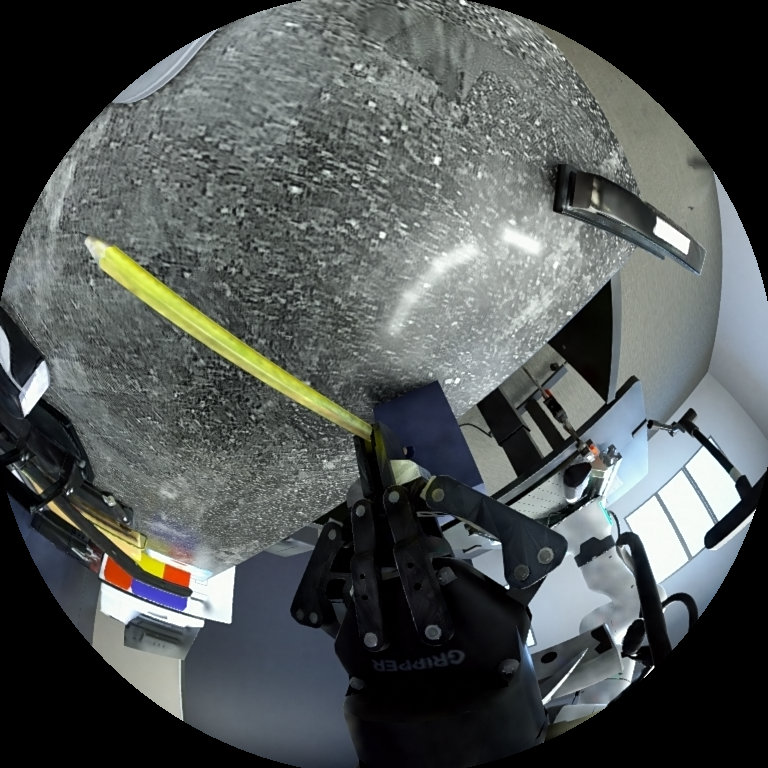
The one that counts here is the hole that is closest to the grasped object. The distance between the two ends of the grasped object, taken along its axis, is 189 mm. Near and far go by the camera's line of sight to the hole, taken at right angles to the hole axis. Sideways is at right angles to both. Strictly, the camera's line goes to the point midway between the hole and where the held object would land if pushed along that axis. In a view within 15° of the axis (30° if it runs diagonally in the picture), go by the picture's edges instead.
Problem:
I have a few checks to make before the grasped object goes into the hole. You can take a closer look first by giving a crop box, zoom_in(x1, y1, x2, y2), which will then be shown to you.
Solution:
zoom_in(350, 380, 450, 480)
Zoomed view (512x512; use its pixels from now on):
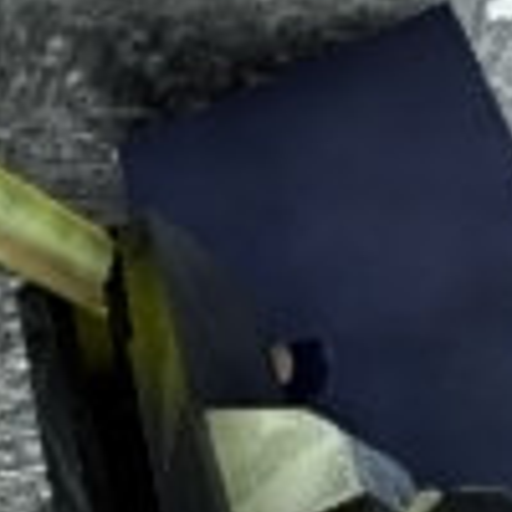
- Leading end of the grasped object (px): (272, 369)
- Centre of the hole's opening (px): (293, 369)
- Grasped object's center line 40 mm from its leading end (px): (87, 266)
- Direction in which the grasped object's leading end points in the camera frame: [0.52, 0.45, 0.72]
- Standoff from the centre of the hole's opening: 4.1 mm
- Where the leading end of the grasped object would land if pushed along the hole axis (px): (283, 385)
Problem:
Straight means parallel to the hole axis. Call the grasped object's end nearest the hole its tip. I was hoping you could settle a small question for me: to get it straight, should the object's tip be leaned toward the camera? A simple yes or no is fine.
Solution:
Yes
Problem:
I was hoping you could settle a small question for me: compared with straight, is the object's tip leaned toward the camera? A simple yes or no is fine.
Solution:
No
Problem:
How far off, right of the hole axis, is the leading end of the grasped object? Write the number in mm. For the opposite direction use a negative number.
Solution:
-2.1
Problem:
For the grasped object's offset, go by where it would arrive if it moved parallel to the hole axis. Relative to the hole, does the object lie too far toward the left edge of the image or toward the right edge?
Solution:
It lies too far toward the left edge.
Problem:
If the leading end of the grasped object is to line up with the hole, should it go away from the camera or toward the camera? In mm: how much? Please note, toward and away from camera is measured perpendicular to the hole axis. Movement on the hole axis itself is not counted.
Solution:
Away, 1.2 mm
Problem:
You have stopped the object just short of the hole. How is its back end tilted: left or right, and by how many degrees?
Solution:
Left, 13°
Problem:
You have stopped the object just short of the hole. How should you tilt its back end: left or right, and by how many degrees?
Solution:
Right, 13°
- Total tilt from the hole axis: 16 degrees
